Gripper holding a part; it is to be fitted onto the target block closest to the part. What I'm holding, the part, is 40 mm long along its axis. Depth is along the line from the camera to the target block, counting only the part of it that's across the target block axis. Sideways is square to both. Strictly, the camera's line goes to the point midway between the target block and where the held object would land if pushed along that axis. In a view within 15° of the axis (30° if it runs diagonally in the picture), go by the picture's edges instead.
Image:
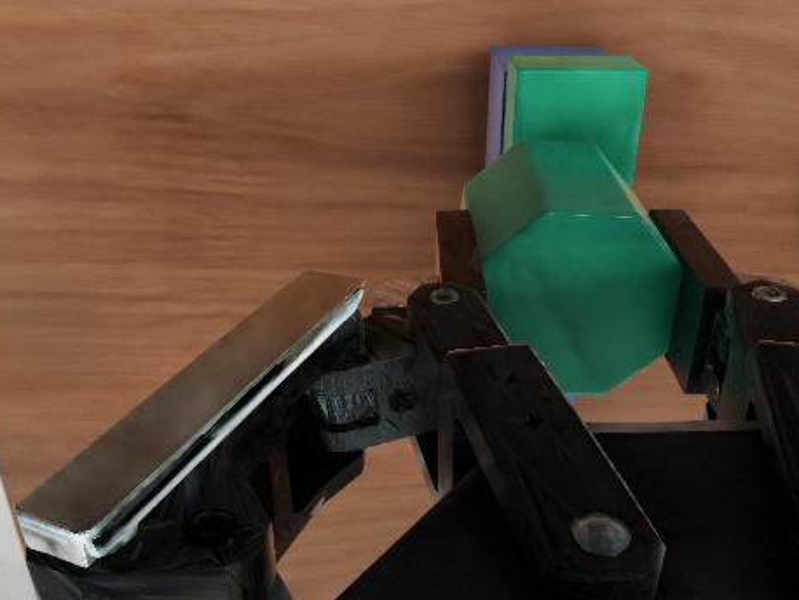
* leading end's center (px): (544, 223)
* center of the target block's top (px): (569, 203)
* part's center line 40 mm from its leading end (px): (576, 309)
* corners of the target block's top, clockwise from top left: (516, 68), (650, 68), (614, 318), (500, 319)
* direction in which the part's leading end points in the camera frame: [-0.02, -0.50, 0.87]
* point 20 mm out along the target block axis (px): (587, 239)
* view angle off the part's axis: 25 deg
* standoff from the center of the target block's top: 5 mm
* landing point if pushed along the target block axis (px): (540, 214)
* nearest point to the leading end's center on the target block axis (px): (573, 212)
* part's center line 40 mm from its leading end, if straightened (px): (579, 309)

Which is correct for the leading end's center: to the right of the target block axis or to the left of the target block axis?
left
